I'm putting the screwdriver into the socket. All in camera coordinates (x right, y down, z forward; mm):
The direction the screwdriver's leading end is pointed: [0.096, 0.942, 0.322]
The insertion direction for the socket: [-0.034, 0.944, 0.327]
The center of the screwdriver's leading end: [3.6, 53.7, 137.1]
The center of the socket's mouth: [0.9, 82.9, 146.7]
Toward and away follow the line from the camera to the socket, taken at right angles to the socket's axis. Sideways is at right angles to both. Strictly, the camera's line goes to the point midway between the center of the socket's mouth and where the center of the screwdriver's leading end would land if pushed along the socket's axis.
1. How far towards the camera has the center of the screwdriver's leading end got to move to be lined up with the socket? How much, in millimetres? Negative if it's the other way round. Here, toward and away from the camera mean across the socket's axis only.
1

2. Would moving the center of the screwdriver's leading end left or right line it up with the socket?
left

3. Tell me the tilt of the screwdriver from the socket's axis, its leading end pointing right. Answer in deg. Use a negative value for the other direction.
7
